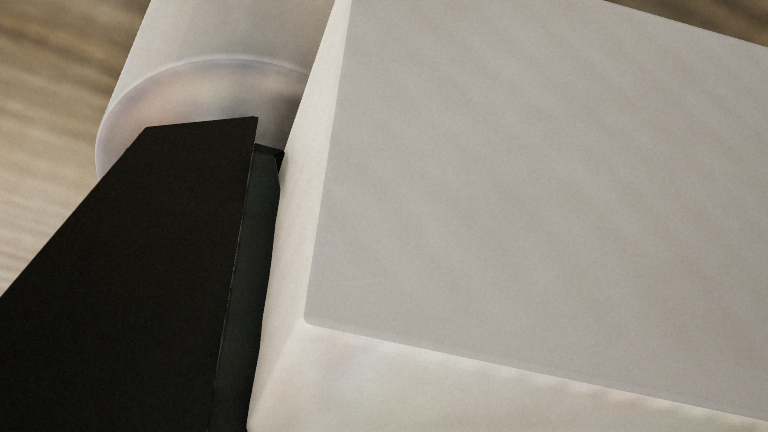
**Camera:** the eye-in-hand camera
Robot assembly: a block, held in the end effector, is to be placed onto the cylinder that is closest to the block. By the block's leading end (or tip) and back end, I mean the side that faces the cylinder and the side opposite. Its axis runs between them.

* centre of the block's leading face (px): (425, 242)
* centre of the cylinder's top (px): (248, 186)
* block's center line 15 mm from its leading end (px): (415, 392)
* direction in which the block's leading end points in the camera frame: [0.08, -0.79, 0.60]
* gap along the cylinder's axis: 5.3 mm
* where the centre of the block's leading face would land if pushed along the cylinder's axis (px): (425, 202)
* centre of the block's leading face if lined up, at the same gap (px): (240, 226)

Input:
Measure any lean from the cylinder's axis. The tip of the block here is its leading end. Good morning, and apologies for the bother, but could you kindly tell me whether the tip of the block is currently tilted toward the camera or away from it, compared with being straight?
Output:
Toward

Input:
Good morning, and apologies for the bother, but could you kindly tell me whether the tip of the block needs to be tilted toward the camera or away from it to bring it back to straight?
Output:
Away

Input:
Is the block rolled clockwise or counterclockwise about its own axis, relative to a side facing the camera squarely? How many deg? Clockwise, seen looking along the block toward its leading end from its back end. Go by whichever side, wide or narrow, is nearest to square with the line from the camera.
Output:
clockwise, 17.0°

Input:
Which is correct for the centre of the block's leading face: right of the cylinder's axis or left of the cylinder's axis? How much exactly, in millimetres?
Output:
right, 16.8 mm

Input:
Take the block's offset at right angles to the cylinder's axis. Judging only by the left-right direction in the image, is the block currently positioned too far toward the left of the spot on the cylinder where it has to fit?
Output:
No

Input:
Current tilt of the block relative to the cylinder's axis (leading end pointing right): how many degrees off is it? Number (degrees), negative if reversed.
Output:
2.1

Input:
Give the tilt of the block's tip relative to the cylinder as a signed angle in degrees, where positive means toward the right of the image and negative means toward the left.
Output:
+2.1°
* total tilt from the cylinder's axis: 9.4°
